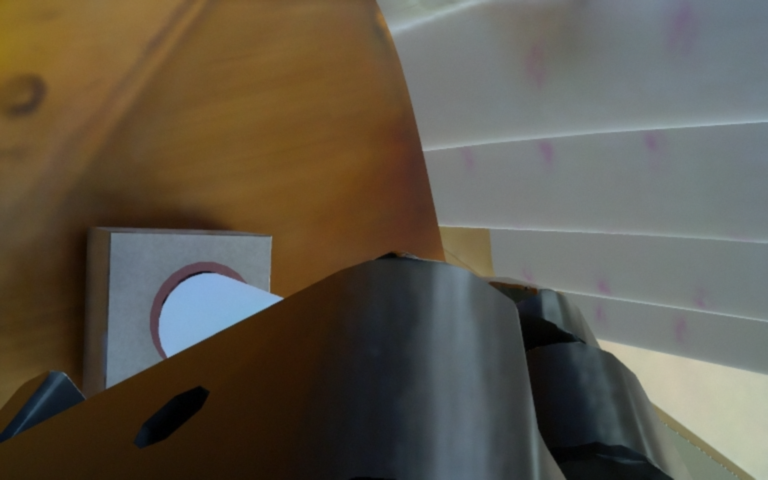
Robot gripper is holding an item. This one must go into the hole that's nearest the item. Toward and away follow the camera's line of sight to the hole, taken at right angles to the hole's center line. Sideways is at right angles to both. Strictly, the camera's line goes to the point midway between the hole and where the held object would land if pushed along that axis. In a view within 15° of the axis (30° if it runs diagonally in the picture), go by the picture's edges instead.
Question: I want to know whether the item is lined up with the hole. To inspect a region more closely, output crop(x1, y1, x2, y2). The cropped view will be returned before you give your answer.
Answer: crop(50, 190, 290, 430)
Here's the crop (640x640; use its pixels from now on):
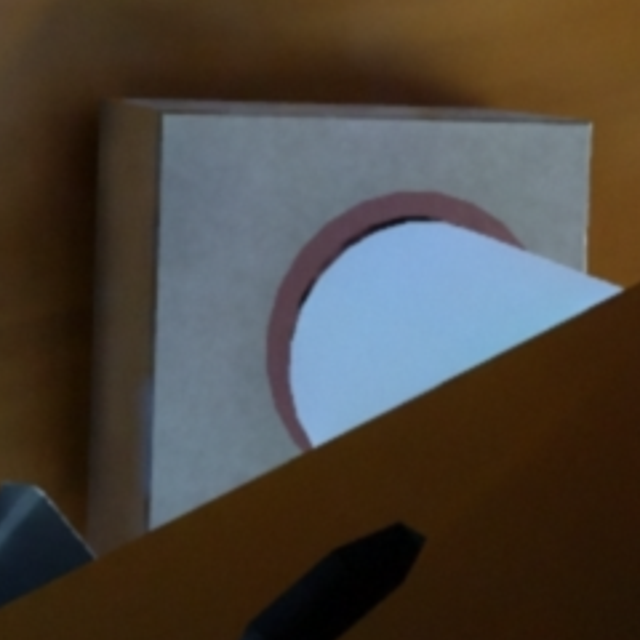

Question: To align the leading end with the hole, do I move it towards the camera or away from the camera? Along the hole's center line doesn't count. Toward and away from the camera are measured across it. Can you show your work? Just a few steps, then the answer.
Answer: Leading end at (416, 356), hole at (412, 343)
Gap along the axis ≈ 27.9 mm
Pushed straight in, it lands at (338, 319)
Its miss has a component of 77.1 px towards the camera
Scale that way ≈ 9.59 px/mm
Offset = 77.1 / 9.59 = 8.0 mm
Final answer: away

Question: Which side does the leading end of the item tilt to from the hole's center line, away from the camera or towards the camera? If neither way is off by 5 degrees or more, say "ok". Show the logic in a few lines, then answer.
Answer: Leading end at (416, 356)
10 mm back along its center line: (449, 376)
If it were straight, that would be at (448, 372)
The difference has a component of 2.5 px away from the camera
At about 11.14 px/mm, that's 2.5 / 11.14 = 0.2 mm
Its back end leans asin(0.2 / 10) = 1° that way, so its leading end points towards the camera
Final answer: ok
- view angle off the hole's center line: 18 degrees
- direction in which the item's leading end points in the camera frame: [-0.47, -0.08, 0.88]
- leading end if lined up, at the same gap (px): (497, 382)
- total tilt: 2 degrees
